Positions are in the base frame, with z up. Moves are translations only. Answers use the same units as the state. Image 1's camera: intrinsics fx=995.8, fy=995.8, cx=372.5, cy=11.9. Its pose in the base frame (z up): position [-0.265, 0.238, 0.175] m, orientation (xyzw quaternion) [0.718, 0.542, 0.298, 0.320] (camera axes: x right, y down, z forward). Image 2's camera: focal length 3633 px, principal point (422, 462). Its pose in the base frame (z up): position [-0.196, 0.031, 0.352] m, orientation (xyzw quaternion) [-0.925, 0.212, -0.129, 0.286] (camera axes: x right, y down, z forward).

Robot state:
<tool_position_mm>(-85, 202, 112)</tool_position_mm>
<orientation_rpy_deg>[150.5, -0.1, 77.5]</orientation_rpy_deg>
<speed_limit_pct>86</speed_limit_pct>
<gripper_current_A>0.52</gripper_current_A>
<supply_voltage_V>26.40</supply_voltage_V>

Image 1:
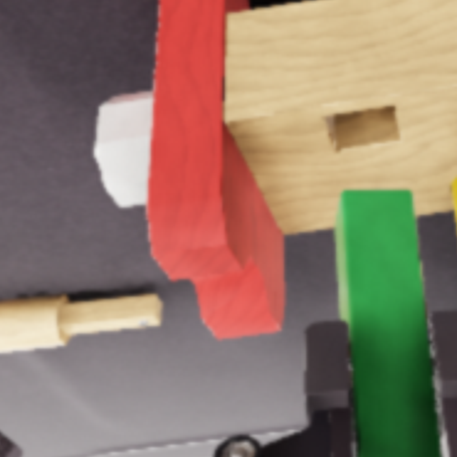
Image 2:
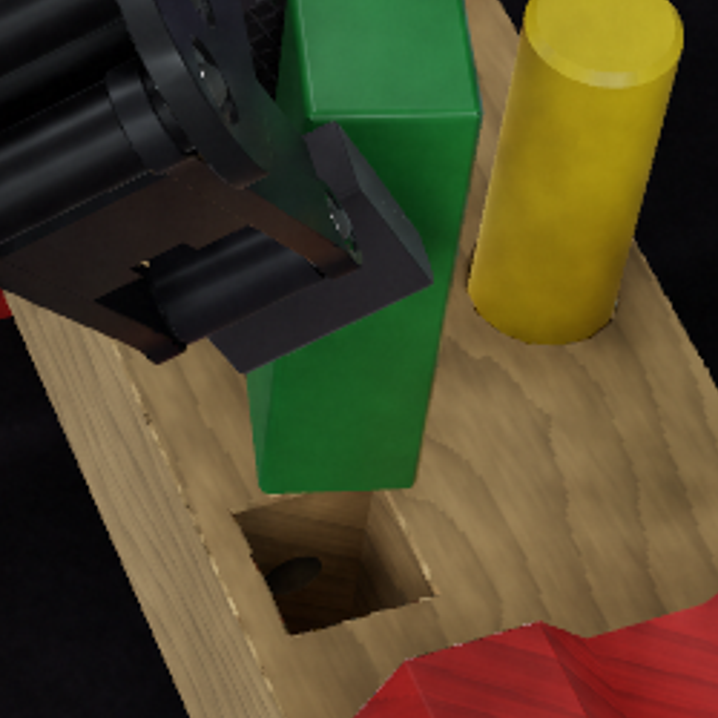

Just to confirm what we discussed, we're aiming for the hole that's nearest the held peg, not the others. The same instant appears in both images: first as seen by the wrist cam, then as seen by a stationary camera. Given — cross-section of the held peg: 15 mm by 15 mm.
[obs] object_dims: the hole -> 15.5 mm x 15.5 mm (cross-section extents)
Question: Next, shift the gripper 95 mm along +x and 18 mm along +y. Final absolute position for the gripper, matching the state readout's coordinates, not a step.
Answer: (10, 220, 112)
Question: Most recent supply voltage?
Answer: 26.40 V
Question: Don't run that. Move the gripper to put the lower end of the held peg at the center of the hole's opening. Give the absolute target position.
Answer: (-83, 201, 92)
